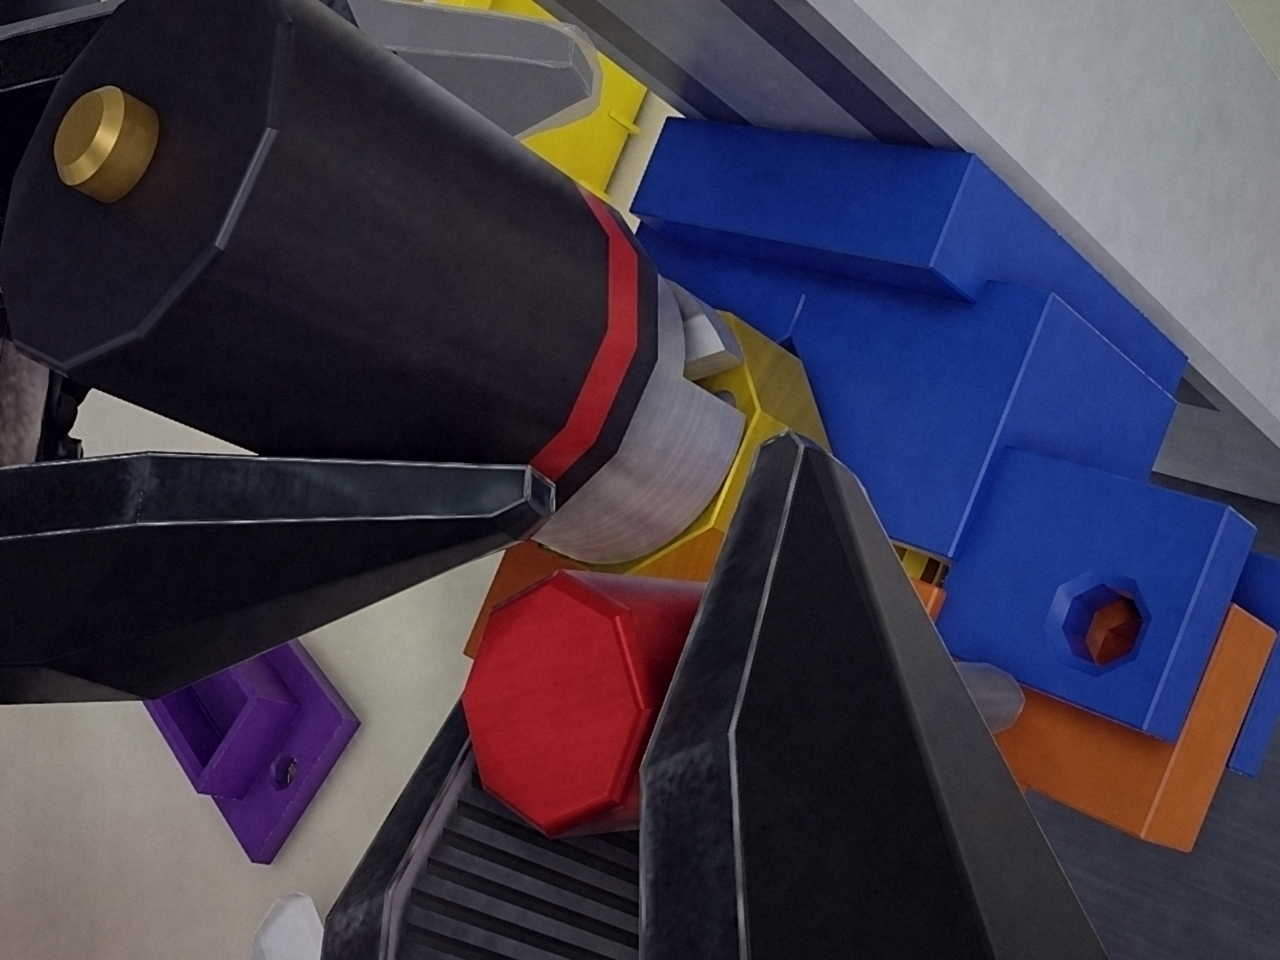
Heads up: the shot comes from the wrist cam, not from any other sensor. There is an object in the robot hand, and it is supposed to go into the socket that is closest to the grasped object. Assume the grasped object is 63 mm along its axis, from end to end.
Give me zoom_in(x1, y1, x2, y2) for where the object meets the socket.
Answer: zoom_in(850, 520, 1260, 930)
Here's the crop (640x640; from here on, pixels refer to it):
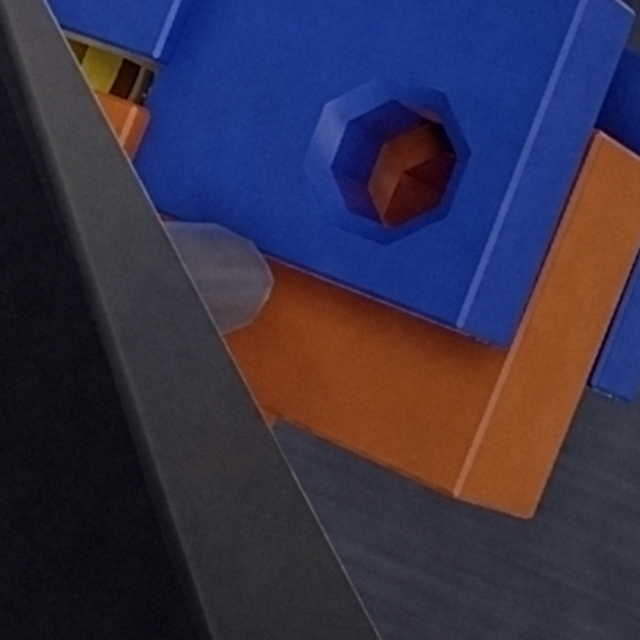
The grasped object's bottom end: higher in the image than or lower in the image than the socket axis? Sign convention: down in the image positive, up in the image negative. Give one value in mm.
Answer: 9.8
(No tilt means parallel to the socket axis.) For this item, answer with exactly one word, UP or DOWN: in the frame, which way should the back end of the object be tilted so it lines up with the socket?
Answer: UP
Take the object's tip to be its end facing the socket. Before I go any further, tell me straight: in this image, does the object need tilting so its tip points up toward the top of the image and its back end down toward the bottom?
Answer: No
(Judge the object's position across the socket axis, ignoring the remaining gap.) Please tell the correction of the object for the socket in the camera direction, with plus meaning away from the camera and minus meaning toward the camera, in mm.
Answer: -1.3 mm
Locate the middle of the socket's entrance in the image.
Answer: (385, 158)
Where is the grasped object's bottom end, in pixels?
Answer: (253, 280)
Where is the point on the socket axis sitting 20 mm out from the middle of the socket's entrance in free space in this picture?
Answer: (236, 79)
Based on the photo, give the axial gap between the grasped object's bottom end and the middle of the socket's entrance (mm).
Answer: 6.1 mm
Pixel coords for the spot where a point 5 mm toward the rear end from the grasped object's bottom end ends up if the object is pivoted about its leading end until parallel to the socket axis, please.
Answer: (215, 264)
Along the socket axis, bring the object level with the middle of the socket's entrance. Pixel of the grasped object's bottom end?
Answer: (298, 298)
